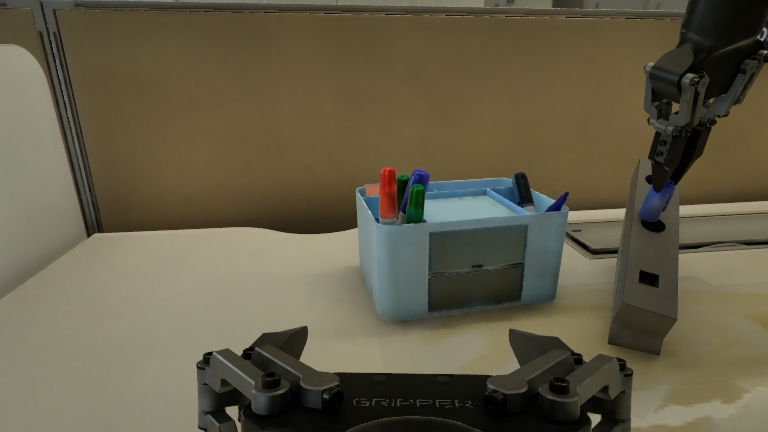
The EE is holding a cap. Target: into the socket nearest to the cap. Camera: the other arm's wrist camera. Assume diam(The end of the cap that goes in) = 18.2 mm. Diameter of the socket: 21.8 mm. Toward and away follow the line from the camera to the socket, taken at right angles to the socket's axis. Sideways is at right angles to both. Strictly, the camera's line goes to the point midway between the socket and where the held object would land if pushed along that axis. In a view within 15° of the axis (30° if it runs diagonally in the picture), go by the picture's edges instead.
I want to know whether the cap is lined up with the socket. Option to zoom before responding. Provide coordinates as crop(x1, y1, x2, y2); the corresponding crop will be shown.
crop(610, 170, 710, 270)
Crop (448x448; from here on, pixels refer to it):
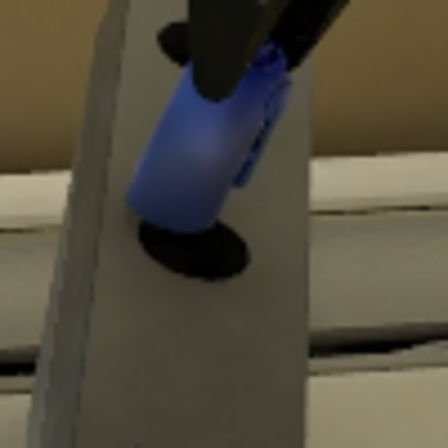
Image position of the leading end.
[170, 206]
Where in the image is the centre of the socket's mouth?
[192, 244]
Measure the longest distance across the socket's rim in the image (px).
117 px
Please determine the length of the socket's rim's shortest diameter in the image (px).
65 px
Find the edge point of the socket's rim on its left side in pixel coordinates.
[138, 223]
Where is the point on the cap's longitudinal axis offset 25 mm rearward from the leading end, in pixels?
[214, 118]
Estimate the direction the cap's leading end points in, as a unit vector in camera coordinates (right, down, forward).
[0.05, 0.73, 0.68]
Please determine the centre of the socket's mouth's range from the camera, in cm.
49.3 cm
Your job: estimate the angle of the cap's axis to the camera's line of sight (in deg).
53°
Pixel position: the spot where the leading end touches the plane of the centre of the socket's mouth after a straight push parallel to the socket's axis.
[166, 214]
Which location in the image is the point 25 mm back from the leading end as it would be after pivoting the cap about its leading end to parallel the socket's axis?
[213, 119]
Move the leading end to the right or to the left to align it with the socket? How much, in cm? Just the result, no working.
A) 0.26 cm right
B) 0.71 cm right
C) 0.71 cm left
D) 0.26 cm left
B
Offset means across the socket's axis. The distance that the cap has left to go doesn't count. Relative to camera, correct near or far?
Near
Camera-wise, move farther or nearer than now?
Nearer
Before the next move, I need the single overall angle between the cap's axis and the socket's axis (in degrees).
1°
